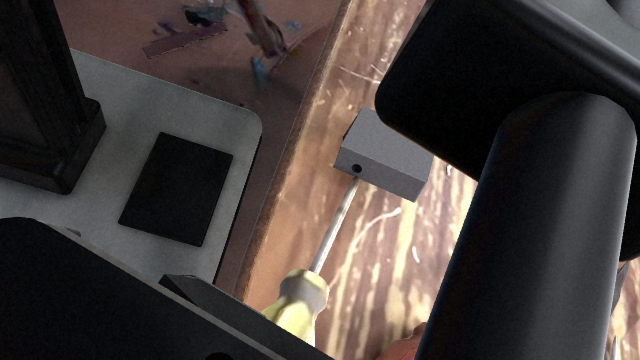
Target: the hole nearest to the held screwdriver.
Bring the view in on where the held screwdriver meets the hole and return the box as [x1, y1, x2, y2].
[310, 130, 410, 230]
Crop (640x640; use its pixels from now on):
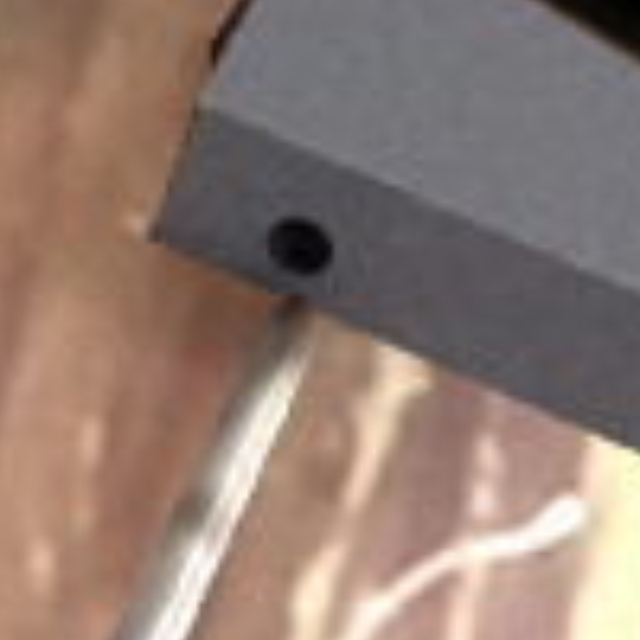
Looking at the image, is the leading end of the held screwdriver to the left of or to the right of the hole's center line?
Right
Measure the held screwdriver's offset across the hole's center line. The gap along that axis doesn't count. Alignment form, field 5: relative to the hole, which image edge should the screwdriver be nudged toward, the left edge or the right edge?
Left edge
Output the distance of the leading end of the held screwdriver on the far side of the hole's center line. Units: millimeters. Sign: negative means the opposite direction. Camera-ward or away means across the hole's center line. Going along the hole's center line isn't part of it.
4.1
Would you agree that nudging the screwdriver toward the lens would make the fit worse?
No
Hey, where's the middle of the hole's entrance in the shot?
(299, 246)
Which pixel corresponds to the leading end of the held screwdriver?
(304, 298)
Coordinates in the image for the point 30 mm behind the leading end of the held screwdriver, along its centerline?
(189, 542)
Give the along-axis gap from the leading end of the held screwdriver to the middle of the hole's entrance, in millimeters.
0.8 mm
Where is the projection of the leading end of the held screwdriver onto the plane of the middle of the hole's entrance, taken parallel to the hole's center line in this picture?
(307, 292)
